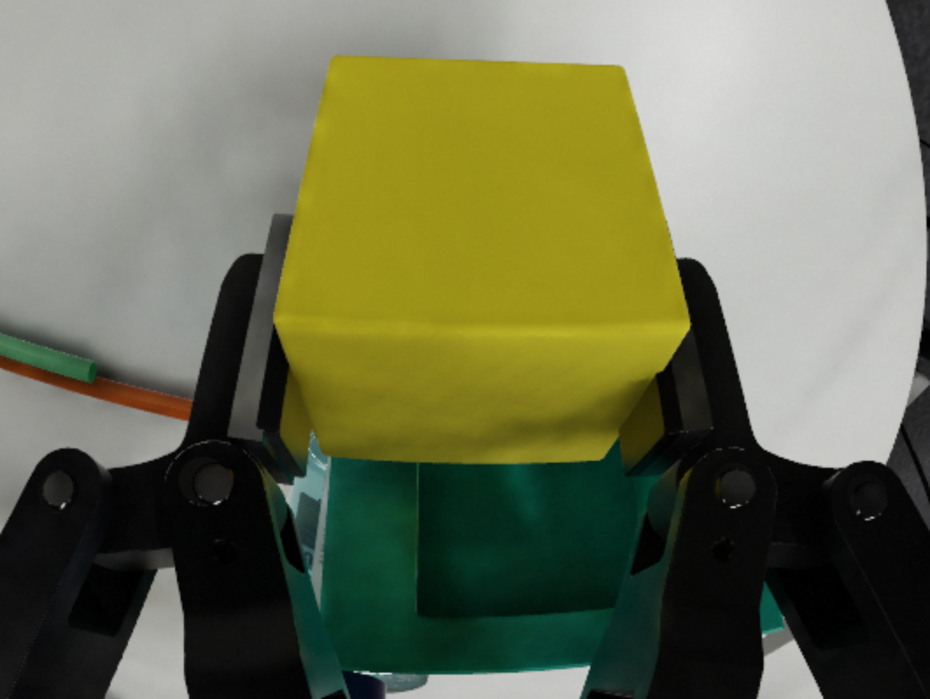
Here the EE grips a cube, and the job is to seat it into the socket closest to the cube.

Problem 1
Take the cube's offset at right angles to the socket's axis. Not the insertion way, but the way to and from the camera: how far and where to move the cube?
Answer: 19.8 mm closer to the camera
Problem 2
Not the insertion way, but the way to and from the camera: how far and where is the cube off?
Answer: 19.8 mm too far from the camera
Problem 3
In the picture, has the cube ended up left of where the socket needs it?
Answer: Yes
